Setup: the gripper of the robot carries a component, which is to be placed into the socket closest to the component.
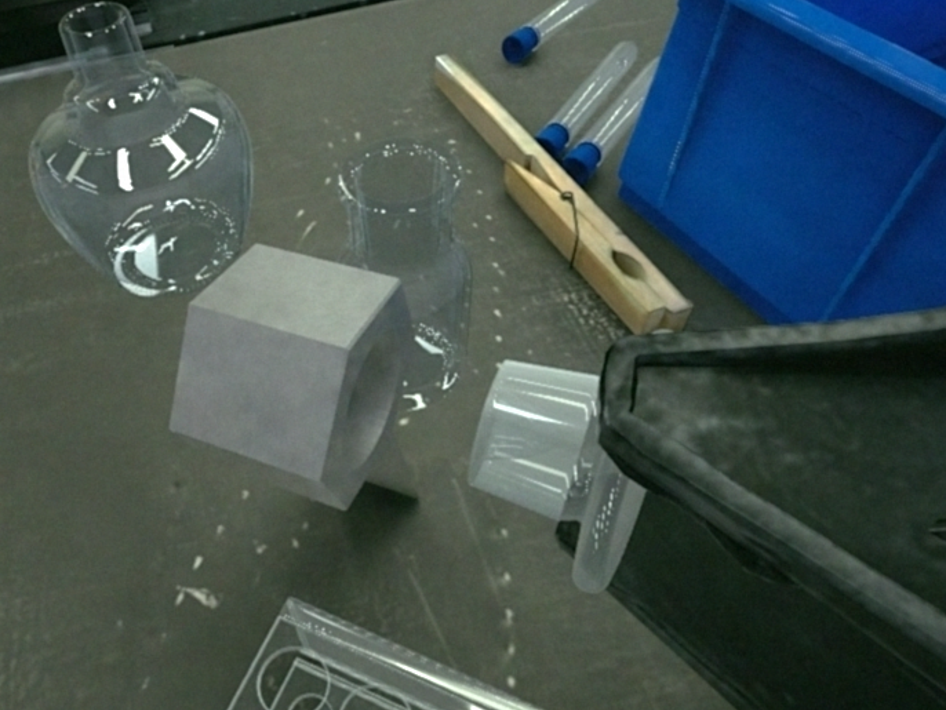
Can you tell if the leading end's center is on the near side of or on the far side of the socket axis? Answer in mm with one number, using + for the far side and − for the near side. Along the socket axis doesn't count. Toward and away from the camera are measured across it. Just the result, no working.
-18.7
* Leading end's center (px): (488, 422)
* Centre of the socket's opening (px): (373, 400)
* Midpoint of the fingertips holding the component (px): (585, 524)
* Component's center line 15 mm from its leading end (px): (587, 451)
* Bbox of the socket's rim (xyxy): [341, 329, 400, 470]
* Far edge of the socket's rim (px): (391, 405)
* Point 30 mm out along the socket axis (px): (529, 448)
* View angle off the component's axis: 83°
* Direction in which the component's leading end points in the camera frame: [-0.91, -0.28, 0.32]
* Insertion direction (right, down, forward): [-0.90, -0.30, 0.31]
